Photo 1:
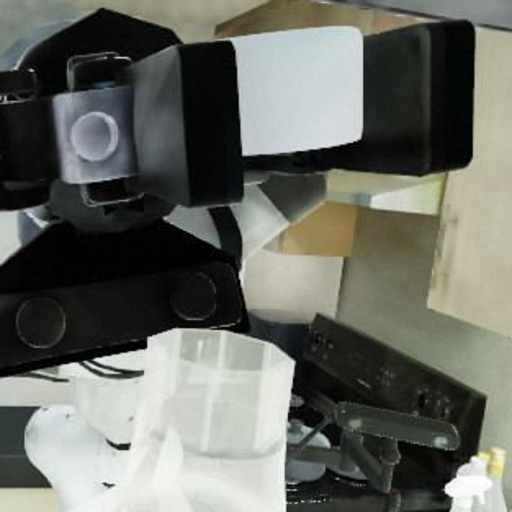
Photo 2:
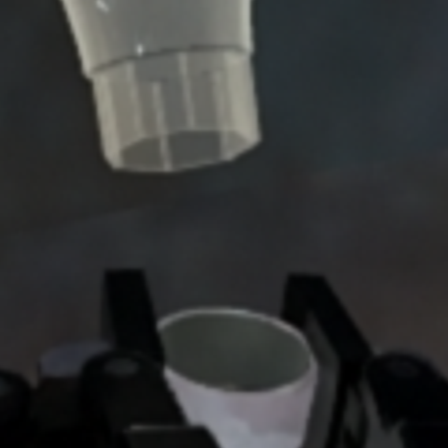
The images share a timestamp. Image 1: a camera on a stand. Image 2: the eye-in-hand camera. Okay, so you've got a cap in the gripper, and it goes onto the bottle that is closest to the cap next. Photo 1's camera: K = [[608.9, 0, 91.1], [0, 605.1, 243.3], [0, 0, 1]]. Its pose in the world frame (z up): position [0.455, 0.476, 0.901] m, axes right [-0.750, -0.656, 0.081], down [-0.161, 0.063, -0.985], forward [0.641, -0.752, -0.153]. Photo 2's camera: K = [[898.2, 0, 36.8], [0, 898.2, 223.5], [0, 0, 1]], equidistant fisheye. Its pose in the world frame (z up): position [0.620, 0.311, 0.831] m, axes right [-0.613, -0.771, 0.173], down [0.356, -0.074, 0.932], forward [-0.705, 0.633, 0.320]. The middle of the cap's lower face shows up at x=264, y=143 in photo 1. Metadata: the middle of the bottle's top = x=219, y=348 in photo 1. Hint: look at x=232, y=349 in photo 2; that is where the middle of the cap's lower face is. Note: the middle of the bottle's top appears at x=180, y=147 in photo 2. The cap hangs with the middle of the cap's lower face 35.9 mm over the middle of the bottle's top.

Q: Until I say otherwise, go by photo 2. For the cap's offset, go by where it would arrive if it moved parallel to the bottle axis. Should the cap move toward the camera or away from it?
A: away

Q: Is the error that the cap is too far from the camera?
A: No

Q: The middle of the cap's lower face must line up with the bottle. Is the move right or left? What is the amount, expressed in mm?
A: left, 4.6 mm

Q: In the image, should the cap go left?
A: Yes

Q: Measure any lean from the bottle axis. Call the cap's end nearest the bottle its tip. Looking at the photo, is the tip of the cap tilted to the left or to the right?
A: To the right.

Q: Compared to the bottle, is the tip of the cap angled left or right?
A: Right.

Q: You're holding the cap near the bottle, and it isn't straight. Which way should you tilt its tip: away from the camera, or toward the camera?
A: away

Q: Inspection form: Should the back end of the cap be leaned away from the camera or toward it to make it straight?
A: The back end should be leaned 2° toward the camera.
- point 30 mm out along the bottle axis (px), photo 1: x=239, y=177
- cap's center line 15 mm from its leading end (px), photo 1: x=260, y=51
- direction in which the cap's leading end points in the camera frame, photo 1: [0.11, 0.96, 0.24]
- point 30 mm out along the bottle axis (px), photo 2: x=201, y=318
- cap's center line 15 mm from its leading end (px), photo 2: x=221, y=421
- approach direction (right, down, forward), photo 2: [-0.17, -0.93, -0.32]
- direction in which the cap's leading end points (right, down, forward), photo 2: [0.03, -0.93, -0.38]
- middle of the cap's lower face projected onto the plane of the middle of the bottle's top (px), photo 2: x=210, y=145
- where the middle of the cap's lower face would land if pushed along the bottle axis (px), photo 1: x=239, y=346

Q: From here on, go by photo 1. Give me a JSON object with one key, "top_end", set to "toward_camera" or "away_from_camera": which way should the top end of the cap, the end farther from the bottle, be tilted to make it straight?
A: {"top_end": "away_from_camera"}

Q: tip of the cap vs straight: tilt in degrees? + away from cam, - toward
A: +8°
